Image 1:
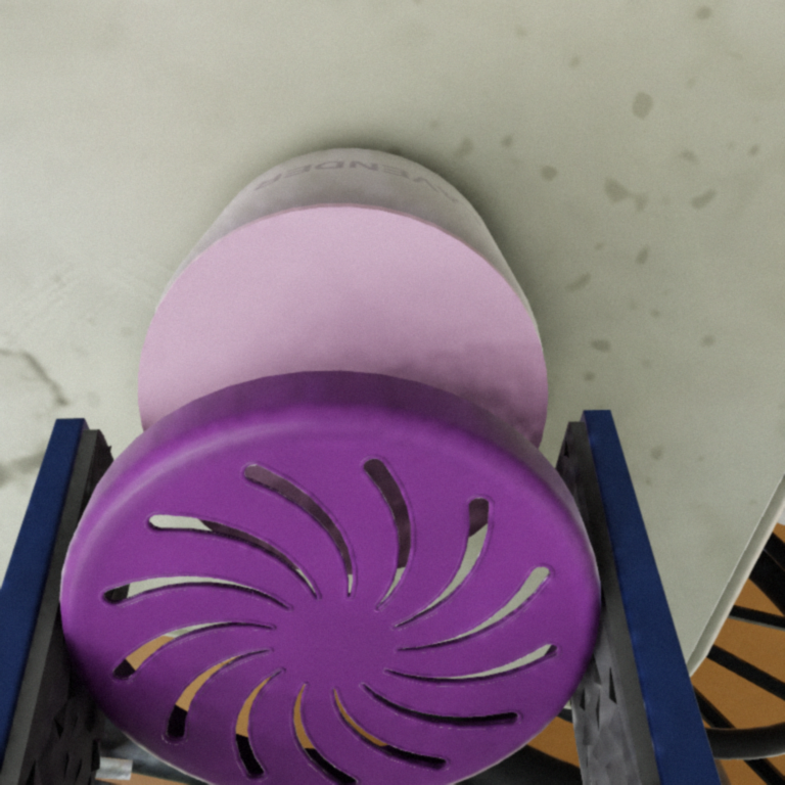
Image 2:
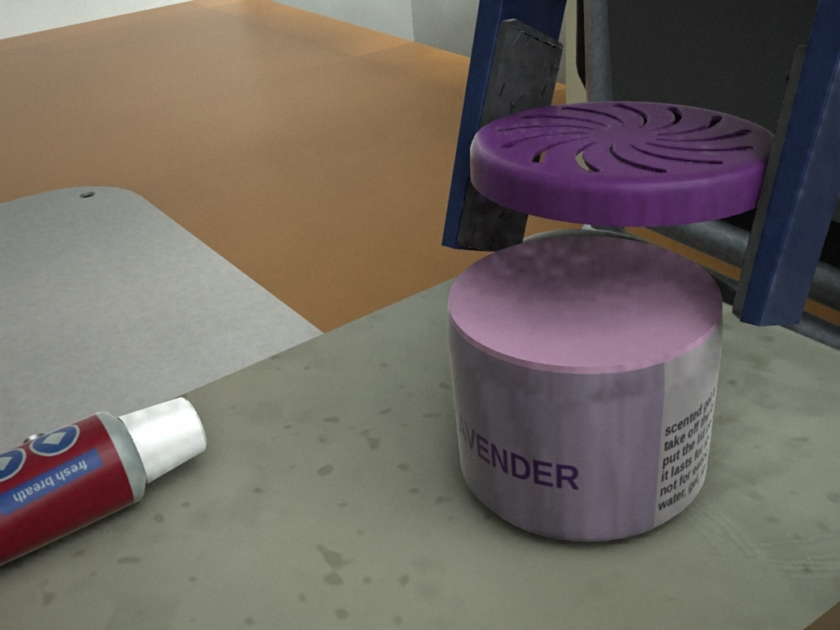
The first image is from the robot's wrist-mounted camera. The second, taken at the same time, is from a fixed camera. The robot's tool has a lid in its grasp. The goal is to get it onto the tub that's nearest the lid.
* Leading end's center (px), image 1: (335, 593)
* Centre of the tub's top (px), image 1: (344, 409)
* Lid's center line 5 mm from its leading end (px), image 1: (334, 623)
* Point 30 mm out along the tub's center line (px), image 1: (334, 535)
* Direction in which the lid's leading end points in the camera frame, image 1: [-0.03, -0.50, 0.86]
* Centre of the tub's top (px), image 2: (582, 293)
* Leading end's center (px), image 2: (620, 174)
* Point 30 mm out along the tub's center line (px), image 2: (583, 159)
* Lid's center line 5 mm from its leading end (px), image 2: (621, 150)
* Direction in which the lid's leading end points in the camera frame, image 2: [0.04, 0.90, 0.43]
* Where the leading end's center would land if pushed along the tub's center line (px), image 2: (617, 268)
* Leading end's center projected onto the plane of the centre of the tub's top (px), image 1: (341, 496)

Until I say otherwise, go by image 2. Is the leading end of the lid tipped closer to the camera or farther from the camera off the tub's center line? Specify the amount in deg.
4.3 deg closer

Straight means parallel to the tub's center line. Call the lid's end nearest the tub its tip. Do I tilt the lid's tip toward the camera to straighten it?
No.

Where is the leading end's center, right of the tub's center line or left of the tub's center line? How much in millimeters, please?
7 mm right

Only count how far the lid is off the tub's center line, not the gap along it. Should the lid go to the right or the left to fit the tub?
It should go to the left.

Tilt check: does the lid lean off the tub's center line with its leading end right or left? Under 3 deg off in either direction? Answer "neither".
neither

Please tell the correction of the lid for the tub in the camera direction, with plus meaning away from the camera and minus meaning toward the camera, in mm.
-12 mm

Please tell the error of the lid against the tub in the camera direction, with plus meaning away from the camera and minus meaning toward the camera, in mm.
+12 mm

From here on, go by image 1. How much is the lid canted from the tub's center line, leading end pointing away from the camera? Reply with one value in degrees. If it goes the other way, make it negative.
-4.5

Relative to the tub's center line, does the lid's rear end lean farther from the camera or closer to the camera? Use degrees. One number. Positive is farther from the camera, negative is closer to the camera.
4.5
